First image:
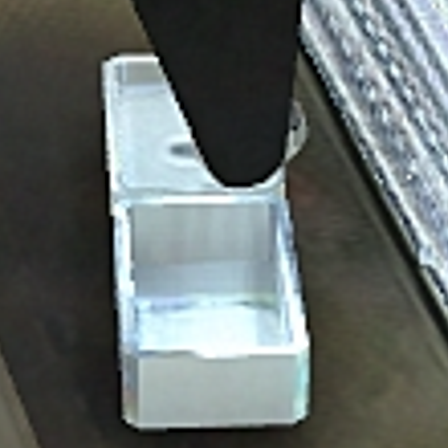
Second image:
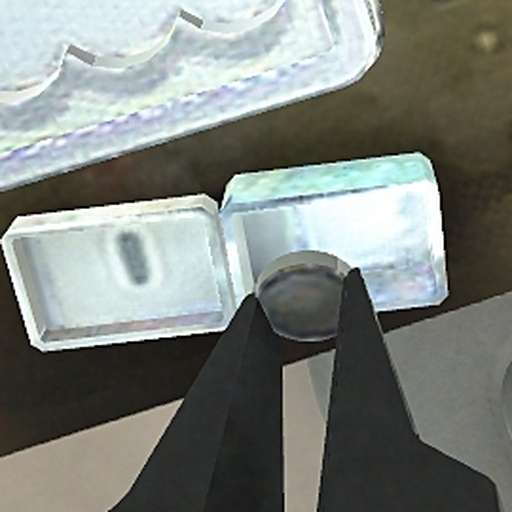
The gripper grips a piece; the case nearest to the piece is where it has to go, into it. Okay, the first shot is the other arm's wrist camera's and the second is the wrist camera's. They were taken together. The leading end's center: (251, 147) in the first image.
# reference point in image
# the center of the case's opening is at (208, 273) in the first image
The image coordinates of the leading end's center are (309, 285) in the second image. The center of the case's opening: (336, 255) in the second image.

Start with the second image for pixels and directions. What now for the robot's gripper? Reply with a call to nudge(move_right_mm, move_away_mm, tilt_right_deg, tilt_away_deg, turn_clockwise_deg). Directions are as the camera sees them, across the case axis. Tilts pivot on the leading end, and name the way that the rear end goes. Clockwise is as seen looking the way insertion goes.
nudge(3.2, 4.0, 0, -12, 0)
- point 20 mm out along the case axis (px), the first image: (209, 104)
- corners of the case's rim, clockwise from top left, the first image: (126, 204), (275, 200), (295, 345), (136, 350)
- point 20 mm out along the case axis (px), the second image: (338, 354)
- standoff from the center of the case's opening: 13 mm
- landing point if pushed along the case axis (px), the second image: (310, 227)
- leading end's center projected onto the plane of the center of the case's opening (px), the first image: (250, 256)
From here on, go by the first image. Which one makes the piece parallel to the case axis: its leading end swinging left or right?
left
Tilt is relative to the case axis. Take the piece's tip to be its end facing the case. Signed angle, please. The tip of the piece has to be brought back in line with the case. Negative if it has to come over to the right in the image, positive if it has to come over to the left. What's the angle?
11°
